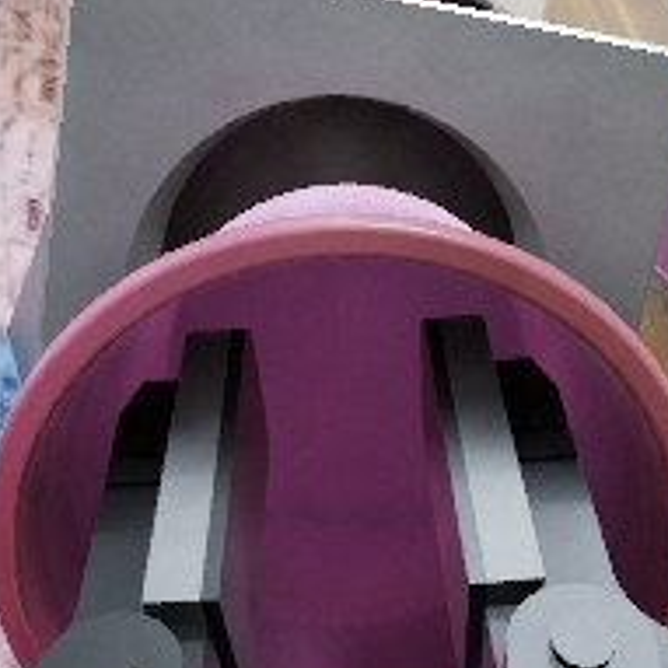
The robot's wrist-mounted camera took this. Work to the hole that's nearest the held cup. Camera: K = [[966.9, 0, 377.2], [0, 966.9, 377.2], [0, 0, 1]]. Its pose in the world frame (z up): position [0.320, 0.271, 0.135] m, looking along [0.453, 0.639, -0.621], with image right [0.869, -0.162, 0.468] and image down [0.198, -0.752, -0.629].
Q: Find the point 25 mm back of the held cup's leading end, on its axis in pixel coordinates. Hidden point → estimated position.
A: (348, 446)
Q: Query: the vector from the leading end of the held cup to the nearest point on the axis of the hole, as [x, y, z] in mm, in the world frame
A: [-3.1, 3.8, 4.6]
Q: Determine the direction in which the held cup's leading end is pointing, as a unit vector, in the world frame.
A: [0.31, 0.89, -0.34]
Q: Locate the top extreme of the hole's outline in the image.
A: (336, 94)
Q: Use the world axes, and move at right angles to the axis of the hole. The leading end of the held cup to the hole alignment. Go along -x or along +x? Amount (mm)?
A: 3.1 mm -x
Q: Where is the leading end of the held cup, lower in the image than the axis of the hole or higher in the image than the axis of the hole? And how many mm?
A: 6.6 mm lower
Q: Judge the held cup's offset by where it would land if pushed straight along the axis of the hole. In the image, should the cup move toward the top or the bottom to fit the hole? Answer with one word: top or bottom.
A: top
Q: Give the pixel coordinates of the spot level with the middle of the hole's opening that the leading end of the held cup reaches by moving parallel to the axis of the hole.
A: (347, 360)
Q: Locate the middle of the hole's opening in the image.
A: (339, 319)
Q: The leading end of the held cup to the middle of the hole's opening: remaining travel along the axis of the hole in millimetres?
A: Unclear from nearly end-on: about 0 to 10 mm. A look from the side would settle it.
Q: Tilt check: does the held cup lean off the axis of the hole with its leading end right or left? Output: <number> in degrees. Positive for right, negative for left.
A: 0
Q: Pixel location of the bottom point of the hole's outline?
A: (341, 517)
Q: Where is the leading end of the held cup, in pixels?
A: (347, 369)
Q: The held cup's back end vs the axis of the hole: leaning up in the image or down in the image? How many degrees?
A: 7° down
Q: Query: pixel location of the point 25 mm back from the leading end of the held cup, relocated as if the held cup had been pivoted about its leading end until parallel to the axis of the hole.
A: (347, 423)
